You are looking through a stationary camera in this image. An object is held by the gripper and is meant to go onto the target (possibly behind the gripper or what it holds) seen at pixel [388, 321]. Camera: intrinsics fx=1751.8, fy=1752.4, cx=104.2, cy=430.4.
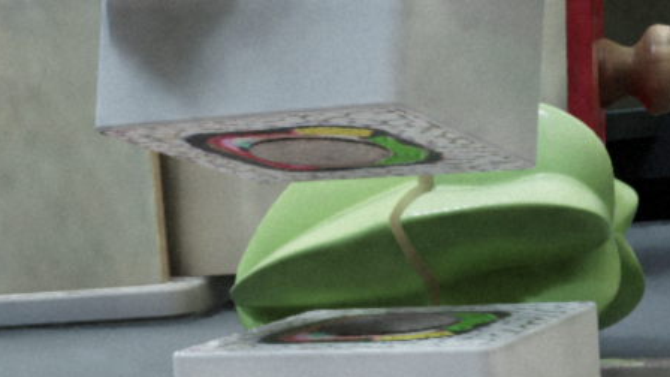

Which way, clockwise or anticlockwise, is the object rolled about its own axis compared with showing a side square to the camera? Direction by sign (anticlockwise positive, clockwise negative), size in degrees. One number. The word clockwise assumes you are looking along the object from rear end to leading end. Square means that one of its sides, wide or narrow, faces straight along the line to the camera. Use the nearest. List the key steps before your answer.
Across its leading end, its midline runs from (179, 164) to (474, 144)
Square to the camera, that would run from (152, 149) to (488, 161)
So it's rolled about 29° clockwise
So: -29
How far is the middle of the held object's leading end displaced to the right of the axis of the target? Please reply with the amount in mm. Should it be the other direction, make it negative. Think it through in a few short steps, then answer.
Leading end at (318, 155), target at (388, 321)
Gap along the axis ≈ 19.2 mm
Pushed straight on, it lands at (331, 324)
Its miss has a component of 57.4 px to the left
Scale that way ≈ 8.92 px/mm
Offset = 57.4 / 8.92 = 6.4 mm
So: -6.4
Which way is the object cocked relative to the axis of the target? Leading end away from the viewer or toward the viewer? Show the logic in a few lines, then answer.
If it were straight, the object would be seen about 89° from end-on
It's seen about 100° from end-on
Its rear end leans 100 - 89 = 11° away from the viewer, so its leading end points toward the viewer
So: Toward
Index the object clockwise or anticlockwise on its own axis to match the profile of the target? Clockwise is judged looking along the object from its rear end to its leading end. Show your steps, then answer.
Across its leading end, its midline runs from (179, 164) to (474, 144)
Matched to the target, that would run from (174, 162) to (478, 146)
So it's rolled about 3° clockwise
So: Anticlockwise
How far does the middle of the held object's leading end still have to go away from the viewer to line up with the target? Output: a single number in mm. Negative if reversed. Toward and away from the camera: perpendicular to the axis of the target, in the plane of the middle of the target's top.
-1.6
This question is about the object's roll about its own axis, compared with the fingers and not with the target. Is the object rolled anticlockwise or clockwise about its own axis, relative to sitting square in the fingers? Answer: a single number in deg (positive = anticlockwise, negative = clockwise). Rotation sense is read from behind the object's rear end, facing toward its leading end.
6
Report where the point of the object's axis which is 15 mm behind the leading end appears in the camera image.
(326, 22)
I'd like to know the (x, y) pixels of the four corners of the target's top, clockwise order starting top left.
(163, 349), (309, 305), (602, 295), (491, 342)
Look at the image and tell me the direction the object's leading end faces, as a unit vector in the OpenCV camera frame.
[-0.06, 1.00, -0.02]
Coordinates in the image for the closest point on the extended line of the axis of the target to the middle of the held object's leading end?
(377, 149)
